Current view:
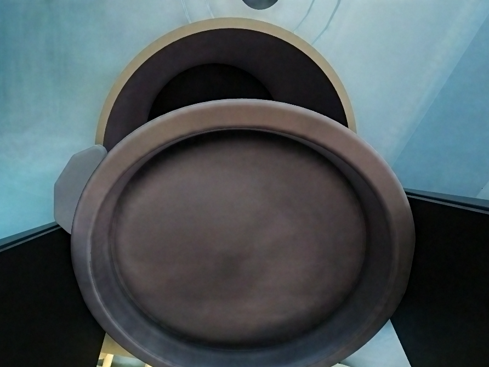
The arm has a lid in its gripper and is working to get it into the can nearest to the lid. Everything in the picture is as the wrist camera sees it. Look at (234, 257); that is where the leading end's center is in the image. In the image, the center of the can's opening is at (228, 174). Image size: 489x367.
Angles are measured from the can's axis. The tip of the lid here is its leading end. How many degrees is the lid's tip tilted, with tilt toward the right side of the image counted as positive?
5°
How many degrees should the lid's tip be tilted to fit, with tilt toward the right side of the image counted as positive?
-5°
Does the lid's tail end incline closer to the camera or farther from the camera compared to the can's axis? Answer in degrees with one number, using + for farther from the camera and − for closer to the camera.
-3
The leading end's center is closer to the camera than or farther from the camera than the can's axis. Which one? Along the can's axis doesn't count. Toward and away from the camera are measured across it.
Farther
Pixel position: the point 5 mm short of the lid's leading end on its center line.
(235, 270)
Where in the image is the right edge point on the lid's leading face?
(368, 229)
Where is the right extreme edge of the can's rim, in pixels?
(349, 140)
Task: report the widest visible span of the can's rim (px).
250
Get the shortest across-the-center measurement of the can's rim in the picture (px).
239
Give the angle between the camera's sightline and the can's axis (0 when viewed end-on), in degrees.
18
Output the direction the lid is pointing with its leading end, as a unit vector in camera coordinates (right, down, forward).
[0.05, -0.39, 0.92]
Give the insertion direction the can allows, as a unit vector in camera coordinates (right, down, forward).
[-0.05, -0.42, 0.91]
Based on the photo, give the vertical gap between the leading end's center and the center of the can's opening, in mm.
11.3
